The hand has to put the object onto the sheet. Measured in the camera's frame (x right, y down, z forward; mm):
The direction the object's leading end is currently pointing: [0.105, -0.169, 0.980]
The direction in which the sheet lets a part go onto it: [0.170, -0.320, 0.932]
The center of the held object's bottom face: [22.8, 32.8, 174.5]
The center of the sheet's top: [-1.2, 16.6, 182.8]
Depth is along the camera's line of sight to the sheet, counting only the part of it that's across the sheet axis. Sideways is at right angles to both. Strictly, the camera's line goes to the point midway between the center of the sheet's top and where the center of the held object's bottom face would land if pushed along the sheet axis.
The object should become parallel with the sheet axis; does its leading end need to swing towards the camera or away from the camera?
Towards
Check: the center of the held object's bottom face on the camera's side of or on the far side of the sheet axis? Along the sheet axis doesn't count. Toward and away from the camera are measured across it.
Far side
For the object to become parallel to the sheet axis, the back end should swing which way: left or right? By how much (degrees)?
Left, 1.7°
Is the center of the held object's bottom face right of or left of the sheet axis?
Right
